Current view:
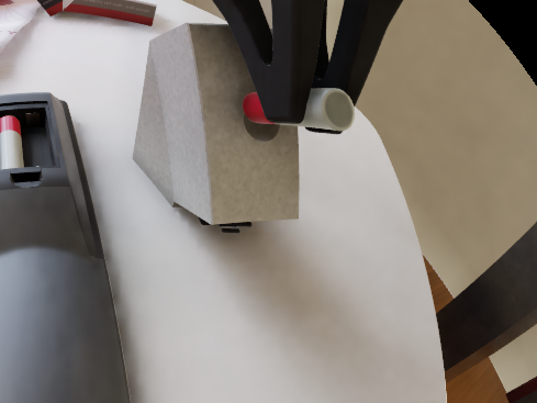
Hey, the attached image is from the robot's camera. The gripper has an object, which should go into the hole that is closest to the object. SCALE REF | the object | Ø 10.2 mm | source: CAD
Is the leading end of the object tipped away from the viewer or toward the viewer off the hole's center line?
Away

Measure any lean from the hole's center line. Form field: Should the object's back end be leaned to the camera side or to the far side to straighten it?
The back end should be leaned 3° to the far side.

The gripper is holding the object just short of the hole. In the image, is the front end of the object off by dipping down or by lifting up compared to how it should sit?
down

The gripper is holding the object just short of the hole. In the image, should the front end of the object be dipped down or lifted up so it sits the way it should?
up

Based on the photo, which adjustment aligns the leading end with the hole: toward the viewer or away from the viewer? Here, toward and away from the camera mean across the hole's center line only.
Away

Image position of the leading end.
(254, 107)

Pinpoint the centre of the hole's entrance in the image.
(262, 121)

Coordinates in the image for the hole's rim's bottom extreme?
(262, 141)

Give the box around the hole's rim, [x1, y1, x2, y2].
[243, 100, 280, 141]

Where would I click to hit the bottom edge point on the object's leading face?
(255, 122)

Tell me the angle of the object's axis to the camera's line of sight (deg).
27 degrees

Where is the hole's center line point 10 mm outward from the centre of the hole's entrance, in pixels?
(278, 123)

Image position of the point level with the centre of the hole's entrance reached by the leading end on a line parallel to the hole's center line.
(253, 107)

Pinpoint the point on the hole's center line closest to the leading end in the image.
(263, 121)
